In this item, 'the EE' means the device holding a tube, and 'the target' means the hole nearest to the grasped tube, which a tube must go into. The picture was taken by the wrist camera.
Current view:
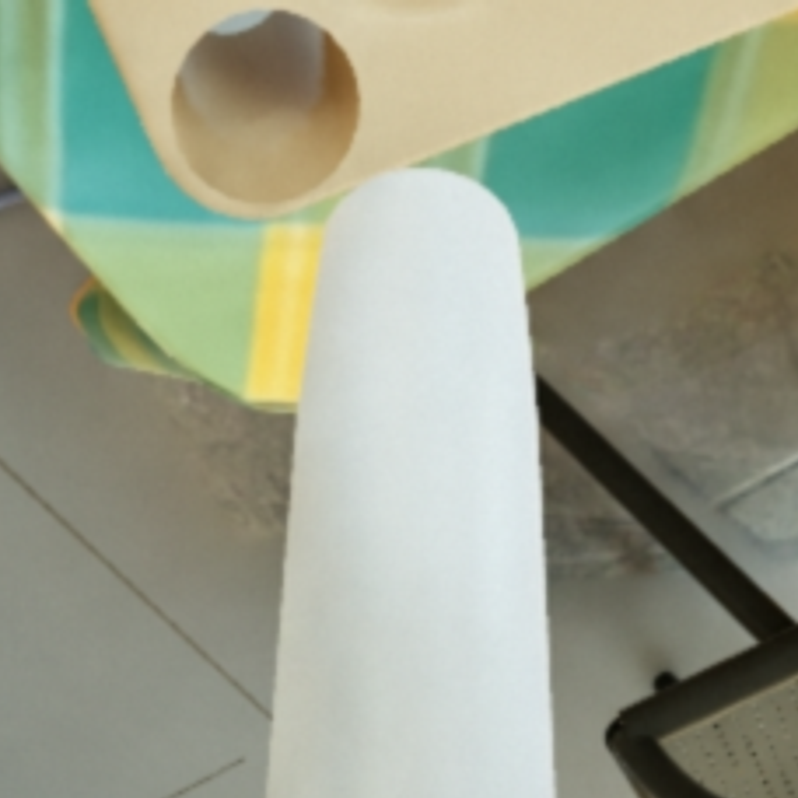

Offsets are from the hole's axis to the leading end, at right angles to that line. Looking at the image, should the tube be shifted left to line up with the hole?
Yes
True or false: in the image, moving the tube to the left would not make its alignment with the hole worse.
True
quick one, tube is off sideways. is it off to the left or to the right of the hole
to the right
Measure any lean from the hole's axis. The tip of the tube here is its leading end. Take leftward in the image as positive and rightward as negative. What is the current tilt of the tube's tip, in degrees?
-13.5°
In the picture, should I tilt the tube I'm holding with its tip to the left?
Yes
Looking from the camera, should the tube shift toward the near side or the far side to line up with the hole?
Near side
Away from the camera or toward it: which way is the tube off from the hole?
away
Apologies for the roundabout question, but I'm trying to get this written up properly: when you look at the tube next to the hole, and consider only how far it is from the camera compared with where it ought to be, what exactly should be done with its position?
Move it closer to the camera
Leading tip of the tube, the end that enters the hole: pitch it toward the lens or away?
Away
